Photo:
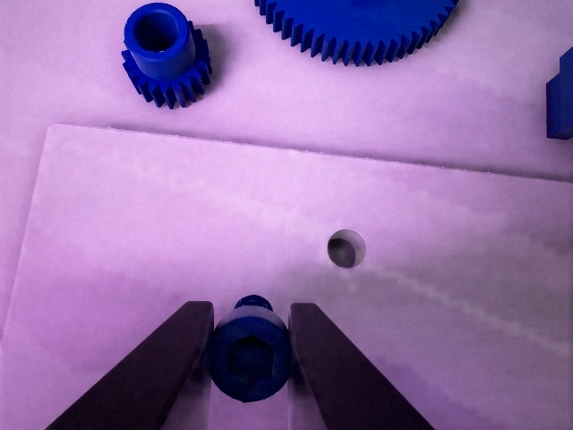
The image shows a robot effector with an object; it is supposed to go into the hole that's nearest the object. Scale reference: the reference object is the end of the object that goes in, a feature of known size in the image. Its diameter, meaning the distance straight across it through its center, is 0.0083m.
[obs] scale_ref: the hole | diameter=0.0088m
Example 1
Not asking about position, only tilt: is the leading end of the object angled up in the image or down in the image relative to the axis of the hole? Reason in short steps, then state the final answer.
Leading end at x=253, y=314
20 mm back along its center line: x=250, y=342
If it were straight, that would be at x=249, y=314
The difference has a component of 28.0 px down in the image
At about 6.28 px/mm, that's 28.0 / 6.28 = 4.5 mm
Its rear end leans asin(4.5 / 20) = 13° that way, so its leading end points up in the image
Answer: up

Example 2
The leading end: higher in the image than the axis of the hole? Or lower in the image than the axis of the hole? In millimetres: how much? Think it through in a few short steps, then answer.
Leading end at x=253, y=314, hole at x=346, y=248
Gap along the axis ≈ 12.4 mm
Pushed straight in, it lands at x=254, y=314
Its miss has a component of 66.2 px down in the image
Scale that way ≈ 4.37 px/mm
Offset = 66.2 / 4.37 = 15.1 mm
Answer: lower, 15.1 mm

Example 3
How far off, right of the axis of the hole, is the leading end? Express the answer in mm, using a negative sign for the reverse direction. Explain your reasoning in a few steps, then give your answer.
Leading end at x=253, y=314, hole at x=346, y=248
Gap along the axis ≈ 12.4 mm
Pushed straight in, it lands at x=254, y=314
Its miss has a component of 92.5 px left
Scale that way ≈ 4.33 px/mm
Offset = 92.5 / 4.33 = 21.4 mm
Answer: -21.4

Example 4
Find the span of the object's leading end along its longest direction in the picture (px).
41 px

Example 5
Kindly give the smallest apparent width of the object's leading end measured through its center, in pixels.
40 px

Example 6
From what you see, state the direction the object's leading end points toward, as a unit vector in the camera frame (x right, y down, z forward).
[-0.04, -0.03, 1.00]
